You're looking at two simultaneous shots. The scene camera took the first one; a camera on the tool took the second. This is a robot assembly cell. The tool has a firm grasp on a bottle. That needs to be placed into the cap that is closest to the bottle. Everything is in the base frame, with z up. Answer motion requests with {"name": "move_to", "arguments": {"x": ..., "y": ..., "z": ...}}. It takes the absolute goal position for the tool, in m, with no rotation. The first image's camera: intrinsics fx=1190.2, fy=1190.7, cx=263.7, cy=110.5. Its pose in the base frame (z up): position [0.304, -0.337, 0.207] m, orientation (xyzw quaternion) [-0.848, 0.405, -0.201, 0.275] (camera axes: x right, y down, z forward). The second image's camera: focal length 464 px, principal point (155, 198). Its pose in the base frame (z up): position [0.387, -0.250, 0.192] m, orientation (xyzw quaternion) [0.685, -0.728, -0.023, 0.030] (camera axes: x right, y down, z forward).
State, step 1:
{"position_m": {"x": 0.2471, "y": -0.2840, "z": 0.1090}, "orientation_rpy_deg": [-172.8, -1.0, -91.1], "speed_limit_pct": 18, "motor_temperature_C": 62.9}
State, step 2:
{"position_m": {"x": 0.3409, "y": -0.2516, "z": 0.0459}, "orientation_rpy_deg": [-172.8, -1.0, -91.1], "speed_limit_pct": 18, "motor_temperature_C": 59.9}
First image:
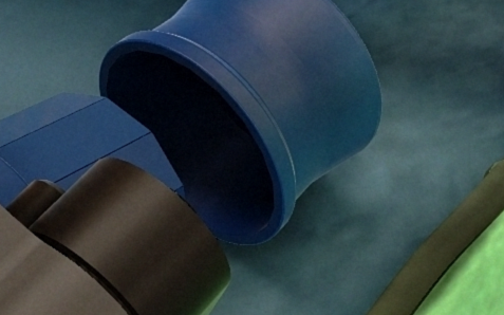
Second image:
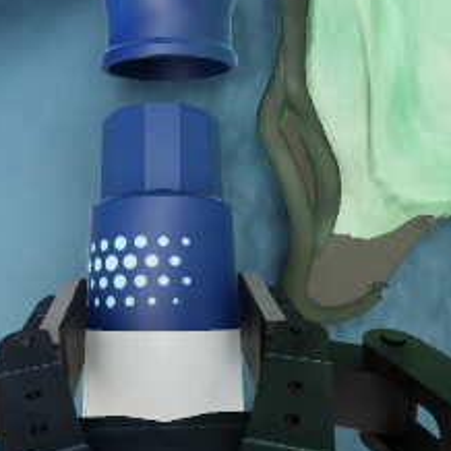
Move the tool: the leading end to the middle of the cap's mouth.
{"name": "move_to", "arguments": {"x": 0.3607, "y": -0.2557, "z": 0.0459}}
